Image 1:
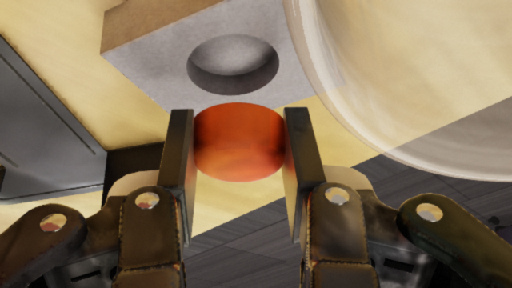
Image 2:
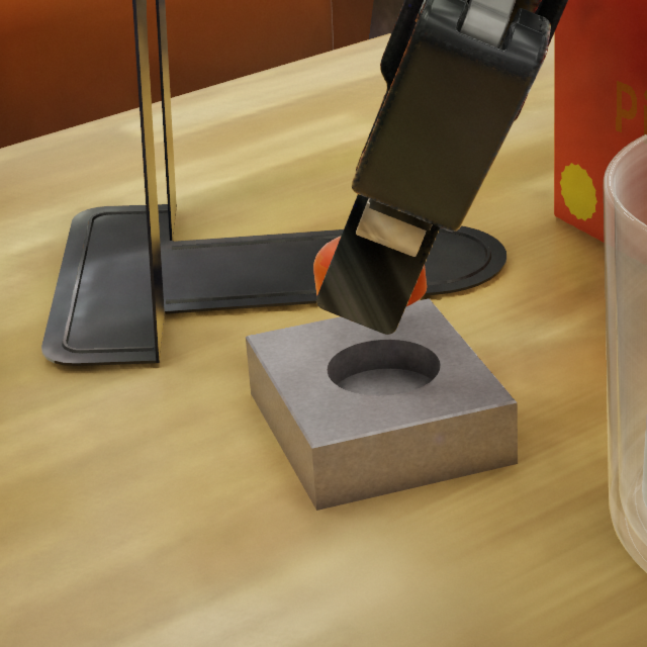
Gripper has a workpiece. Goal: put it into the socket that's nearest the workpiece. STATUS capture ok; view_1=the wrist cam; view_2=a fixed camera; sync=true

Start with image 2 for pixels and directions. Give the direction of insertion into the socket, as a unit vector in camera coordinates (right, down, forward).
[0.06, 0.88, 0.47]

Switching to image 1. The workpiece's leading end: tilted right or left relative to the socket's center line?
Right

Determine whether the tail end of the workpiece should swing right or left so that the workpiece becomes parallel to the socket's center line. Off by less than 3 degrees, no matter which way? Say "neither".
Right

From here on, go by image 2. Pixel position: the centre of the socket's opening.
(383, 366)

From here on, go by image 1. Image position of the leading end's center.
(239, 126)

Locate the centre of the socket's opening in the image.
(233, 67)

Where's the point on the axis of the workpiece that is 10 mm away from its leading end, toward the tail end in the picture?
(238, 154)

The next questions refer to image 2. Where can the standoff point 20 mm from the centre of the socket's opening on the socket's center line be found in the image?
(380, 302)

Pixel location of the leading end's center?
(372, 295)

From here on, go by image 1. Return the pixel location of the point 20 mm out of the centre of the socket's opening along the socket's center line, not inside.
(237, 116)

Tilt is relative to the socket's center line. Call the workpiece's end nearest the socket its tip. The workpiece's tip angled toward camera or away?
toward

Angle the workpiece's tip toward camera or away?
away

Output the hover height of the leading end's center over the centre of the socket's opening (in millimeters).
22

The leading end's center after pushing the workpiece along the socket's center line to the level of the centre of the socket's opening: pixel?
(234, 71)

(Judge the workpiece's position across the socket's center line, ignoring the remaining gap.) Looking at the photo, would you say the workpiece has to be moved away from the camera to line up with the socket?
No

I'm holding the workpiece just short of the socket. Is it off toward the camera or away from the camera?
It's off away from the camera.

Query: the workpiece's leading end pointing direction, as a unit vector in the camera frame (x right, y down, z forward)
[0.00, -0.89, 0.45]

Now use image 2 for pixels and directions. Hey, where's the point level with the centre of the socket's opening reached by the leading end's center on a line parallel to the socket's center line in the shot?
(376, 367)
